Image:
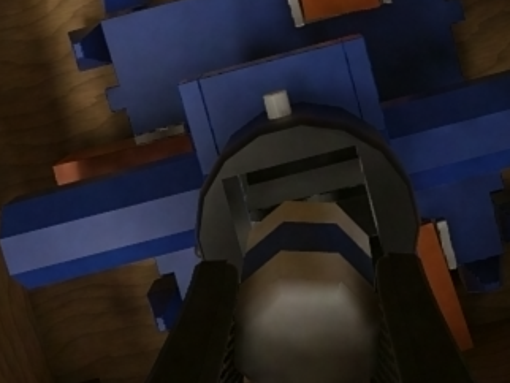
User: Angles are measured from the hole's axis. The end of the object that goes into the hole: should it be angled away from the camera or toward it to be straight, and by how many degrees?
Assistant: Away from the camera, 9°

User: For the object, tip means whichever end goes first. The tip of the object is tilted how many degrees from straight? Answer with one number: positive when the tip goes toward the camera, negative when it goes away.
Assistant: +9°

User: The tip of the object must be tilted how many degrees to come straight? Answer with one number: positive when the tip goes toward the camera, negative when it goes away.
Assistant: -9°
